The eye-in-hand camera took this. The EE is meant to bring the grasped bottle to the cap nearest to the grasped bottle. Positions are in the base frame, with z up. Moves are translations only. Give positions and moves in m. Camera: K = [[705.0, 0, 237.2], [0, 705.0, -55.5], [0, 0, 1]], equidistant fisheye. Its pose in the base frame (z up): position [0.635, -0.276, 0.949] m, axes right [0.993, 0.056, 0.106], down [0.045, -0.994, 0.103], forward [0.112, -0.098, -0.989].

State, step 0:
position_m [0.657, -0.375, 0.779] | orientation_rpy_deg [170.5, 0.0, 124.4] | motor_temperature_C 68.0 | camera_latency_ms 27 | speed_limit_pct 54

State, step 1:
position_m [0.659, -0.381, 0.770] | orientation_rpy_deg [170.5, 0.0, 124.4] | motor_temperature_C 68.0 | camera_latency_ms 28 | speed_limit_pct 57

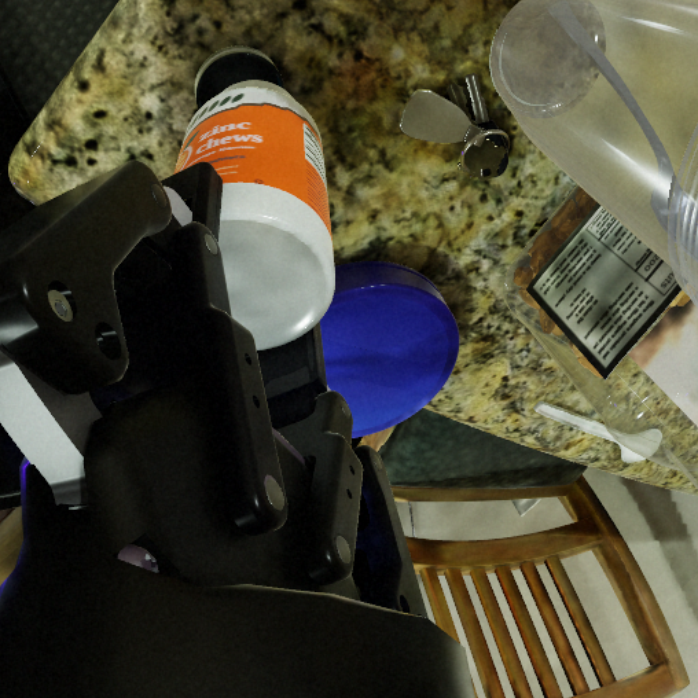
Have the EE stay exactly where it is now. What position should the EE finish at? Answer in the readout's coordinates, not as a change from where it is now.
[0.659, -0.381, 0.770]
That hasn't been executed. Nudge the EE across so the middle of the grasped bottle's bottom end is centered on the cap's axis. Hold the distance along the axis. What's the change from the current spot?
[-0.002, -0.001, 0.000]
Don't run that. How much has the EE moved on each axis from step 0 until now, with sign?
[0.002, -0.006, -0.009]
